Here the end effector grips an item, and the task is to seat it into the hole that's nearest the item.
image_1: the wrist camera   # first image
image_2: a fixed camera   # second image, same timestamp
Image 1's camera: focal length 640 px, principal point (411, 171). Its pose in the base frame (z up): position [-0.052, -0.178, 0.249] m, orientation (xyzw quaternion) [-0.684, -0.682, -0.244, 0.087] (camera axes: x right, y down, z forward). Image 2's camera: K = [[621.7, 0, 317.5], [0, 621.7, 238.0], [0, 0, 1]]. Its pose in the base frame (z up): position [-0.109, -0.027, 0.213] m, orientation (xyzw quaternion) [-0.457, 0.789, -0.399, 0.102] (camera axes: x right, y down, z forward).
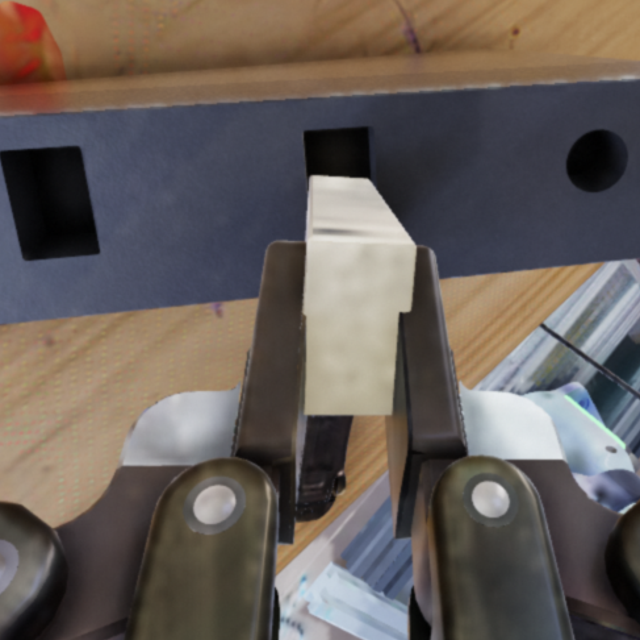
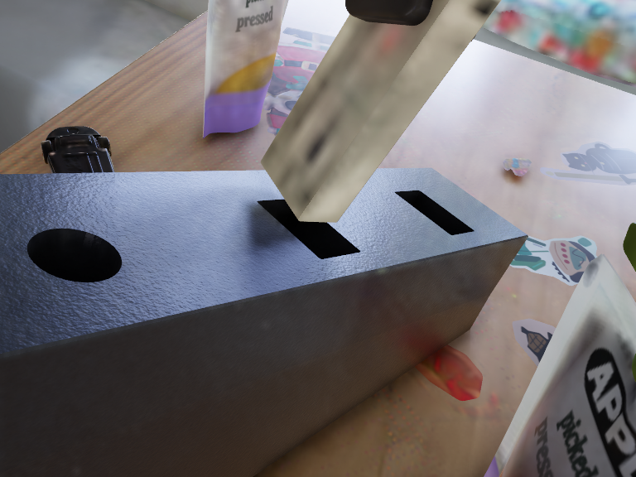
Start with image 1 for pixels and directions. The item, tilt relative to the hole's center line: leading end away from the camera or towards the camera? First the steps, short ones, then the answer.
Leading end at (336, 225)
50 mm back along its center line: (347, 283)
If it were straight, that would be at (352, 328)
The difference has a component of 43.4 px towards the camera
At about 5.0 px/mm, that's 43.4 / 5.0 = 8.7 mm
Its back end leans asin(8.7 / 50) = 10° that way, so its leading end points away from the camera
Answer: away
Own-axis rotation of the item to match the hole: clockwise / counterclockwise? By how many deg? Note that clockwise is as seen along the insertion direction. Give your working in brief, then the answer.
Across its leading end, its midline runs from (306, 224) to (366, 227)
Matched to the hole, that would run from (306, 228) to (366, 223)
So it's rolled about 8° clockwise
Answer: counterclockwise, 8°
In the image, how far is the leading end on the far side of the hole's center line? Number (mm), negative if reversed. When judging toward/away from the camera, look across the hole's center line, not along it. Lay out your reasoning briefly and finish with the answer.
Image 1: leading end at (336, 225), hole at (341, 181)
Image 2: leading end at (297, 192), hole at (308, 226)
Let g be the gap along the axis, d the offset away from image 1's camera, and s the offset to the right in image 1
s ≈ -3.3 mm
In image 1 it looks 10.6 mm out along the axis: 0.31 g + 0.95 d + 0.03 s = 10.6
In image 2 it looks 7.5 mm out along the axis: 0.9 g + 0.2 d - 0.37 s = 7.5
Solving: g = 4.8 mm, d = 9.7 mm
Answer: 9.7
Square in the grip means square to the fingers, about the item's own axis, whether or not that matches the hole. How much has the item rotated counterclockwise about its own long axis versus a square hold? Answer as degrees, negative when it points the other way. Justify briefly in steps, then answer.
Across its leading end, its midline runs from (306, 224) to (366, 227)
Square in the fingers, that would run from (306, 224) to (366, 226)
So it's rolled about 1° clockwise
Answer: -1
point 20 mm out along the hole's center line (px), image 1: (347, 208)
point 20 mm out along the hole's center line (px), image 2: (337, 165)
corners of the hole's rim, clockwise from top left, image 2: (255, 200), (298, 198), (361, 252), (320, 259)
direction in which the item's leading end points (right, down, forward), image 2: [-0.50, 0.70, 0.51]
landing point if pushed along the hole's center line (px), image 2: (291, 206)
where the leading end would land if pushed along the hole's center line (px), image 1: (335, 218)
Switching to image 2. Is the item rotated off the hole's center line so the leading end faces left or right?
left
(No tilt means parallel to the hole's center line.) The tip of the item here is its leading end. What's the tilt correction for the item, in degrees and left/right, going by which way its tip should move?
8° right
